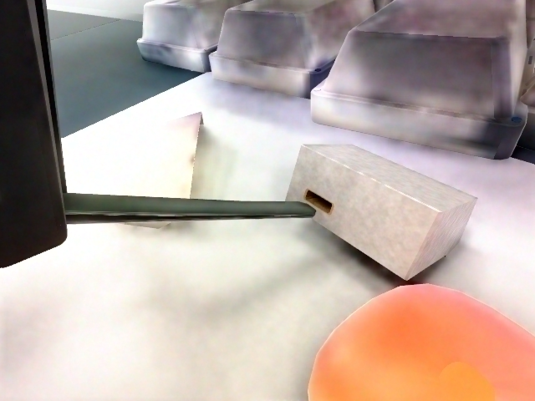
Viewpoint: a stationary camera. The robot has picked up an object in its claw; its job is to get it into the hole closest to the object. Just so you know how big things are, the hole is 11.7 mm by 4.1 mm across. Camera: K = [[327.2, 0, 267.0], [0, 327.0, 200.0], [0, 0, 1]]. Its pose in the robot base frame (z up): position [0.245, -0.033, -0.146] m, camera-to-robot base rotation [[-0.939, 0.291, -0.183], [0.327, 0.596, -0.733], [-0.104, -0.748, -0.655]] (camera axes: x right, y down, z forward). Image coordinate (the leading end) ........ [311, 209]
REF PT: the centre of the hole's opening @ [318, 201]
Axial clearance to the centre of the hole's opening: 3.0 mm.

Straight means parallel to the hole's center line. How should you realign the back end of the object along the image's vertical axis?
Tilt it down

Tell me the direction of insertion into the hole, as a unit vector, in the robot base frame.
[-0.84, -0.33, -0.44]

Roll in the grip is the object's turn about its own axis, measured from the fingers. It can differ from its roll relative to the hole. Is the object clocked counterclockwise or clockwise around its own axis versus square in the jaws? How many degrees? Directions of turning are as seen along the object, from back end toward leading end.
Counterclockwise, 2°

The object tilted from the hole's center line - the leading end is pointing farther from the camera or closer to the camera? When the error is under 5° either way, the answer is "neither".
Closer

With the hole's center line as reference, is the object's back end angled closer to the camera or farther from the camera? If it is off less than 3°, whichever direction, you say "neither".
Farther

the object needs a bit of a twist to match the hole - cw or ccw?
cw

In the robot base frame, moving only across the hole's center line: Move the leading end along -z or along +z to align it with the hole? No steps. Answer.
+z

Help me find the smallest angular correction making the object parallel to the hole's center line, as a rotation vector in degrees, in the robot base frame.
[-7, -1, 14]

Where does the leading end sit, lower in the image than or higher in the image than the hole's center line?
Lower

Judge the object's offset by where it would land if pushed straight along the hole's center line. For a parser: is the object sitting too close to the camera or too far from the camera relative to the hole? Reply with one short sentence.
It is too far from the camera.
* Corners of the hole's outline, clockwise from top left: [307, 189], [332, 203], [329, 214], [304, 199]
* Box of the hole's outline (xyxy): [304, 189, 332, 214]
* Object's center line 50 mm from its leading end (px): [167, 207]
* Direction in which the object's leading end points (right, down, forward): [0.86, 0.02, 0.51]
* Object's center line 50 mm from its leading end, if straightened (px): [185, 236]
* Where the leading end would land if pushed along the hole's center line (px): [316, 208]
